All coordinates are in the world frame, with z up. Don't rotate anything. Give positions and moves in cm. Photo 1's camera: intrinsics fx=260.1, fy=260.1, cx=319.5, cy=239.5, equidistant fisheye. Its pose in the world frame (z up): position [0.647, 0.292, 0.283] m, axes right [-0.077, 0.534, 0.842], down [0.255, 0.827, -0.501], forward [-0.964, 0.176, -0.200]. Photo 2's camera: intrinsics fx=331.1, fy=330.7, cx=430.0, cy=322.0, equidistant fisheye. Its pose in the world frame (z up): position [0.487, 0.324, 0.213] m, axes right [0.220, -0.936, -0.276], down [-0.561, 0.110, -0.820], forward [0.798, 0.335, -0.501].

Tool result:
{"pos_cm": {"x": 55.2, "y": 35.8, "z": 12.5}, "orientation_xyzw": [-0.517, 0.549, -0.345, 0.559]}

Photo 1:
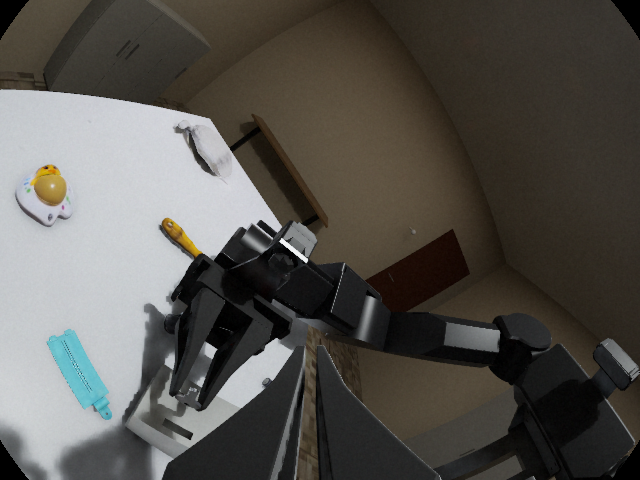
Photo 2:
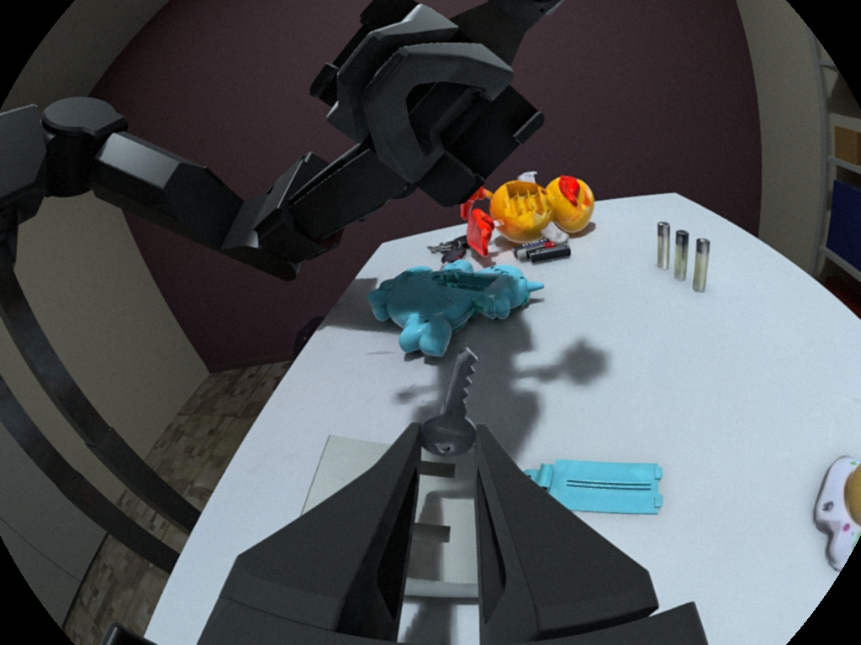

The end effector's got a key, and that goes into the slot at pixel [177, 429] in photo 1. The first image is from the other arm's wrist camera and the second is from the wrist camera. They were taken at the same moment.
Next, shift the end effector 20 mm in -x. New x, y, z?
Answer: {"x": 53.2, "y": 35.8, "z": 12.5}
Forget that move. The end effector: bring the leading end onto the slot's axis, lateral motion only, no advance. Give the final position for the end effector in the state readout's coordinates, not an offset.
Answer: {"x": 56.1, "y": 36.4, "z": 12.7}
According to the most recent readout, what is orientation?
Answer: [-0.517, 0.549, -0.345, 0.559]
